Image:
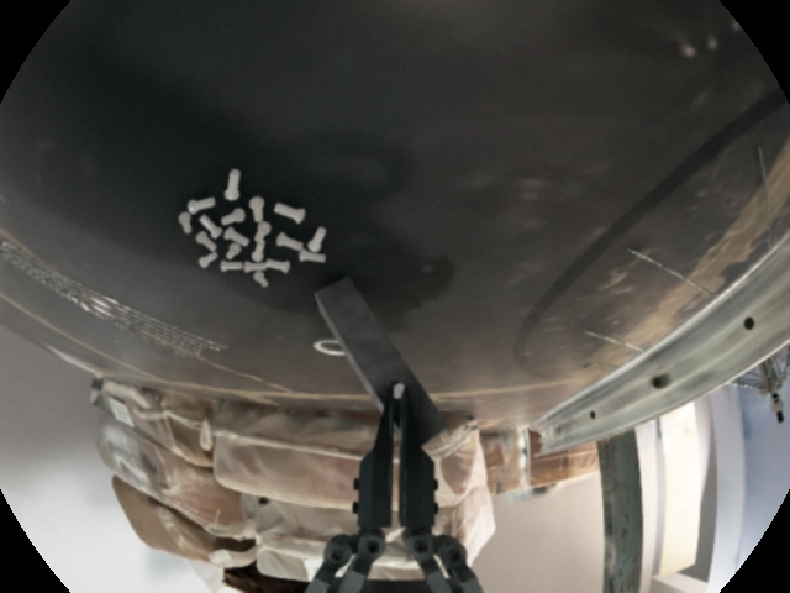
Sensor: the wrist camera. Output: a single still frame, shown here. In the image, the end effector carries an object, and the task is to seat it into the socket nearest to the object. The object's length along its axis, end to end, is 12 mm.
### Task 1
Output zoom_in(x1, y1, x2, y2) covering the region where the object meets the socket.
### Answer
zoom_in(340, 350, 470, 480)
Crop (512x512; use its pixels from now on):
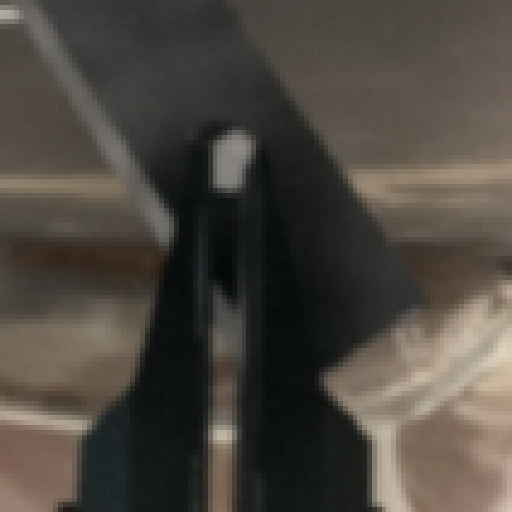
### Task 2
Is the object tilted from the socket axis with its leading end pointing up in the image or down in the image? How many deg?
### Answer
1° up
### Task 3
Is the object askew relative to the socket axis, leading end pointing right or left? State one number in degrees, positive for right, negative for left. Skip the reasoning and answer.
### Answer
1
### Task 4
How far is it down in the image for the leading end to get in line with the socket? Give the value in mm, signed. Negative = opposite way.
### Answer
-2.7
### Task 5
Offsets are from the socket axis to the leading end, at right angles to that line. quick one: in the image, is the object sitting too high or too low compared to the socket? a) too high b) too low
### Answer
b
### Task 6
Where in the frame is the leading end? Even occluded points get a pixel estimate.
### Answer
(225, 167)
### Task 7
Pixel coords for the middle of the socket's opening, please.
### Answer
(217, 151)
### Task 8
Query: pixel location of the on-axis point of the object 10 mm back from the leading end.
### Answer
(234, 152)
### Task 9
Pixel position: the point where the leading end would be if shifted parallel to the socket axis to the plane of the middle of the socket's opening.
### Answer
(222, 173)
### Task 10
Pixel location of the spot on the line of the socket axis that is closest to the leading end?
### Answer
(220, 144)
